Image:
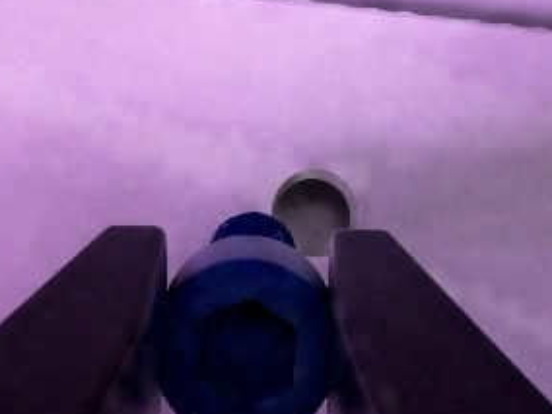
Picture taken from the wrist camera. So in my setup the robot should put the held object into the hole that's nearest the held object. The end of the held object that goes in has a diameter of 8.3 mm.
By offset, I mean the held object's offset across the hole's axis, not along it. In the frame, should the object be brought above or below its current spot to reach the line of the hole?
Above
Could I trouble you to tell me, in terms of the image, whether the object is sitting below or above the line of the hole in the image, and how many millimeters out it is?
Below, 4.4 mm
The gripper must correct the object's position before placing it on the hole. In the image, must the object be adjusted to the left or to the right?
To the right
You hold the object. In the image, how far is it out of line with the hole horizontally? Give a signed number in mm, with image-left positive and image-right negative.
+6.2 mm
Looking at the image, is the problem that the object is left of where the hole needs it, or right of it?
It's left of it.
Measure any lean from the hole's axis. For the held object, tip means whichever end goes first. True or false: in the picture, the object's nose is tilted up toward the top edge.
True
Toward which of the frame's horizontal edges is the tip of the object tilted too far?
Toward the top edge
